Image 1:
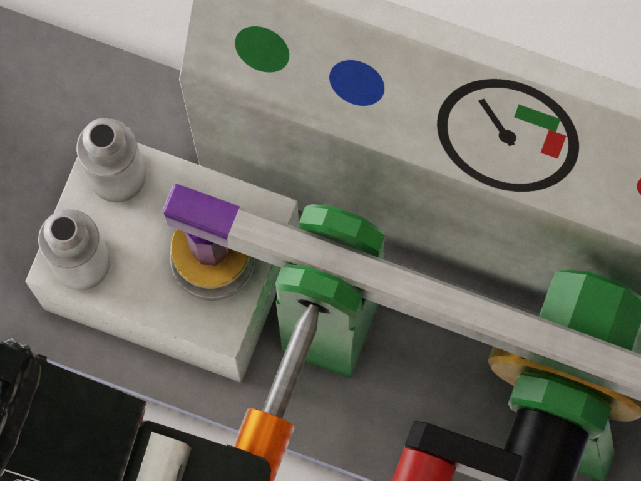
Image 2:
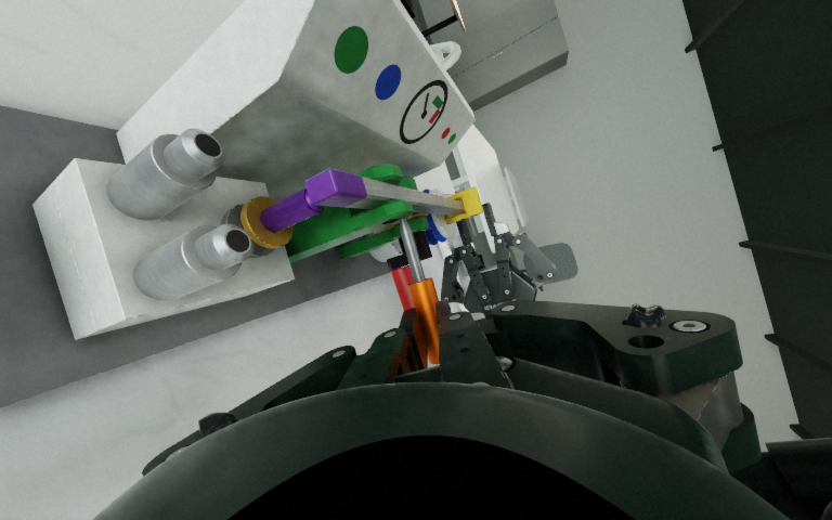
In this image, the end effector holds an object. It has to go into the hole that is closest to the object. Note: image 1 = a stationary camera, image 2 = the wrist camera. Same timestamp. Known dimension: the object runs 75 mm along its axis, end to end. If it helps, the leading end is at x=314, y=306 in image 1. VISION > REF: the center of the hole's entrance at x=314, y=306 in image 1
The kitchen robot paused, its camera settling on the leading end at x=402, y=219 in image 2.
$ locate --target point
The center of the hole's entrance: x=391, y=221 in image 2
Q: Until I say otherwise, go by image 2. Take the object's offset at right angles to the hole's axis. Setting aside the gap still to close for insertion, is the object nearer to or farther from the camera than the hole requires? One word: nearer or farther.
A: nearer
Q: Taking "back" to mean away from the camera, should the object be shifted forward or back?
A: back
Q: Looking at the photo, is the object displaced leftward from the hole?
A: No
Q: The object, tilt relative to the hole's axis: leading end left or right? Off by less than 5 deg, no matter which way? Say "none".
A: none
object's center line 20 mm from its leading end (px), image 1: x=288, y=372
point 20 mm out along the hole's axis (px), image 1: x=288, y=371
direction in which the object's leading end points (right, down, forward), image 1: [0.36, -0.91, 0.20]
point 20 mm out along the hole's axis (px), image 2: x=402, y=257
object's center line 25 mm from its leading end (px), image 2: x=415, y=266
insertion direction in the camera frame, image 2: [-0.29, -0.96, 0.00]
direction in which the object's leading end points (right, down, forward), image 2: [-0.27, -0.96, -0.01]
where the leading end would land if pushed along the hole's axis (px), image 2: x=401, y=217
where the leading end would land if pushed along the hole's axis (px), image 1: x=316, y=302
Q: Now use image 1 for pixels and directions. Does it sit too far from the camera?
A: No.
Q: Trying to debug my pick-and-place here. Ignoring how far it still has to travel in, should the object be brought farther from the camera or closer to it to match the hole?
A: Farther
